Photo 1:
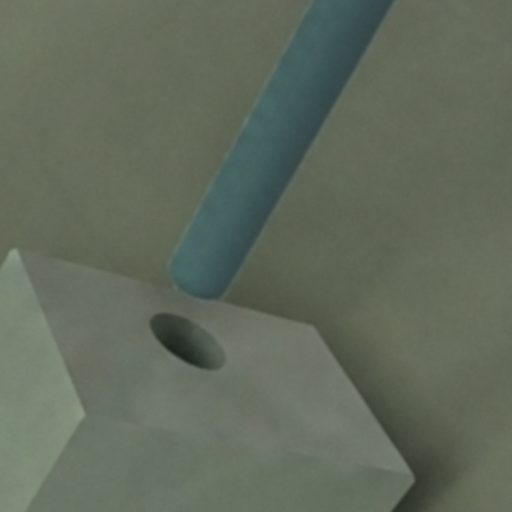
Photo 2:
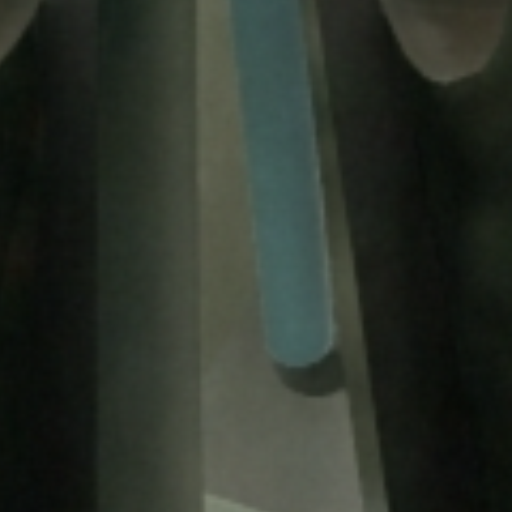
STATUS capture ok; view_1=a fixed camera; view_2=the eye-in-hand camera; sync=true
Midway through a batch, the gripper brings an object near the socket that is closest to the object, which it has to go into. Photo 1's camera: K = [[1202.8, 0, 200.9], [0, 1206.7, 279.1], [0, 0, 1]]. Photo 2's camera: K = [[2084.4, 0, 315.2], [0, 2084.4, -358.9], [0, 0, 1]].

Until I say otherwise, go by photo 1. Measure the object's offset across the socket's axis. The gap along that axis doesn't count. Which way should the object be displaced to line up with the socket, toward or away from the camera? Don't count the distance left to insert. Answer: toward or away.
away

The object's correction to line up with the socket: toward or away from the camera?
Away

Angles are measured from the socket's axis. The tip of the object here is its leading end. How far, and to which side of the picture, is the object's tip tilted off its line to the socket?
2.2° to the right

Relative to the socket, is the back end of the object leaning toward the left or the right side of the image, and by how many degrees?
Toward the left side, 2.2 degrees

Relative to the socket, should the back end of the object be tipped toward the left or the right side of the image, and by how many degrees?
Toward the right side, 2.2 degrees

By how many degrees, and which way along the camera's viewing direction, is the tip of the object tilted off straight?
3.5° away from the camera

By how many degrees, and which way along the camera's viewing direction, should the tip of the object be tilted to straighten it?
3.5° toward the camera

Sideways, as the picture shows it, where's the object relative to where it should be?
Too far left

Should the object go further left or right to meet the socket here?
right

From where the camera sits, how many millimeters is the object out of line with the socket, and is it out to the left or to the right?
2.6 mm, to the left
